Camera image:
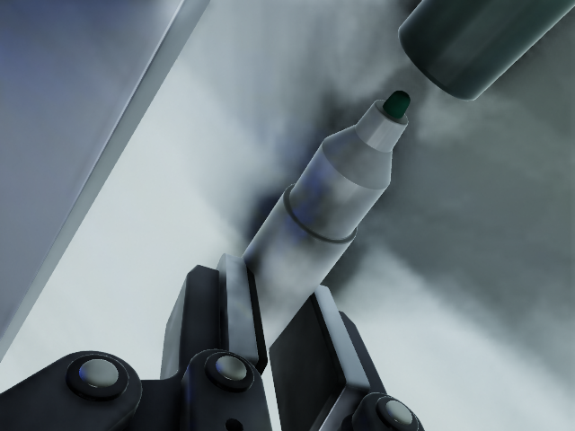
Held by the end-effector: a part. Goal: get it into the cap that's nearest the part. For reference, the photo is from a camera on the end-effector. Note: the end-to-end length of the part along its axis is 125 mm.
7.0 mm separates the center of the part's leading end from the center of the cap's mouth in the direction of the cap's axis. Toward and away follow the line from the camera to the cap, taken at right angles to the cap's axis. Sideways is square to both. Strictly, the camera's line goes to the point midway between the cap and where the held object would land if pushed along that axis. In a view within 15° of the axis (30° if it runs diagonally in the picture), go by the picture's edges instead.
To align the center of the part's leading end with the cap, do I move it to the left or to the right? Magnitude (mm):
0 mm
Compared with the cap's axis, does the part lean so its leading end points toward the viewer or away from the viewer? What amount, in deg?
1 degree away
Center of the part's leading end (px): (405, 93)
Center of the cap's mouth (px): (436, 64)
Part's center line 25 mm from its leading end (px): (333, 194)
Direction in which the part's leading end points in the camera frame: [0.44, -0.67, -0.60]
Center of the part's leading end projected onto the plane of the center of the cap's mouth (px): (434, 62)
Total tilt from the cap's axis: 8 degrees
